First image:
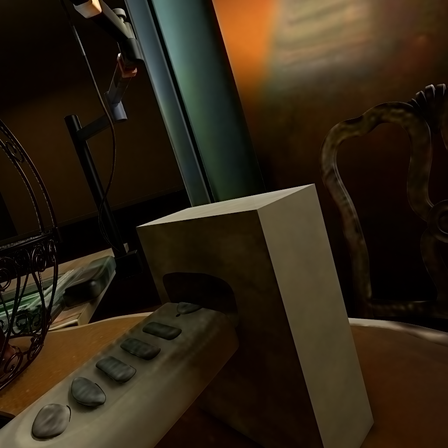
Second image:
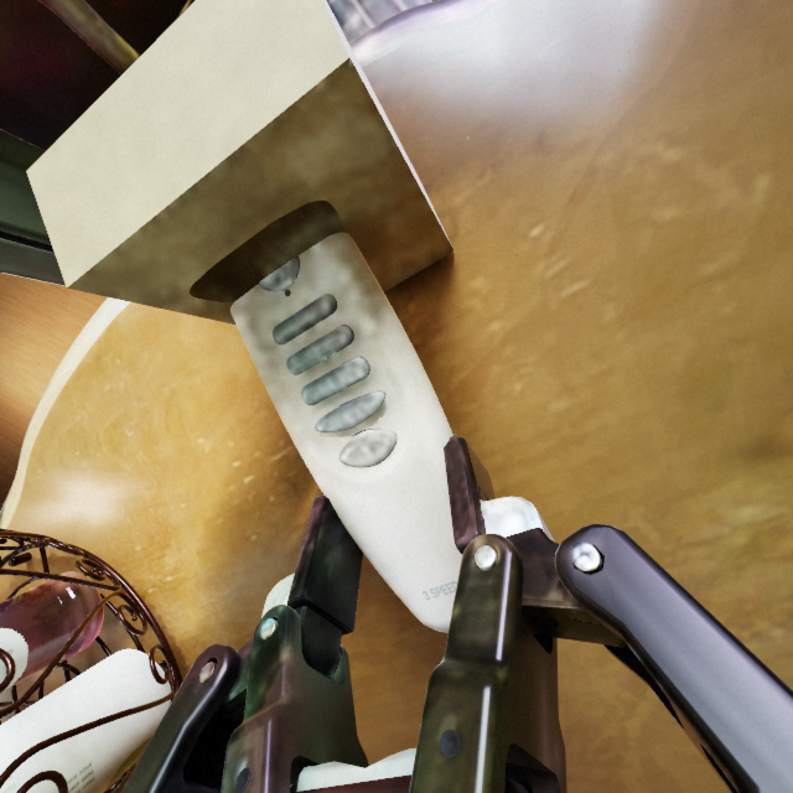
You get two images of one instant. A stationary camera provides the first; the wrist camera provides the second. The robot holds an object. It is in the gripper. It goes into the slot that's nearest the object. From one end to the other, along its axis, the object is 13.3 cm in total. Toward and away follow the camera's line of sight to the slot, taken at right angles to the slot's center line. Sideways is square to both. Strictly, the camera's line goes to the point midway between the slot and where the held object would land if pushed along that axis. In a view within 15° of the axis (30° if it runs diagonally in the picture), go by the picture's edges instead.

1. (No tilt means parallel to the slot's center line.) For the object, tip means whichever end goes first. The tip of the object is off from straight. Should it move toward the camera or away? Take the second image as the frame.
away
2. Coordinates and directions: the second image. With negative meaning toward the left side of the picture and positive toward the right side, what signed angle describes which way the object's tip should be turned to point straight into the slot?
+4.8°
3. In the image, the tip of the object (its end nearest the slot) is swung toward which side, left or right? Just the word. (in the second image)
left
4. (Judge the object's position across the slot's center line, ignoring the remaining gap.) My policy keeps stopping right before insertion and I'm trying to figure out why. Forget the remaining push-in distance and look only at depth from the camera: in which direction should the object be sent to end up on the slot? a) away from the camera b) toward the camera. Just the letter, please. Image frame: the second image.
b
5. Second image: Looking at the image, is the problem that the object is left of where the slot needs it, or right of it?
It's right of it.
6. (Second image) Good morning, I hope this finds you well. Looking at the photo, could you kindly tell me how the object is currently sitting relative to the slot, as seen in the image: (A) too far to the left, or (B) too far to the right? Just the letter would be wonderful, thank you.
B
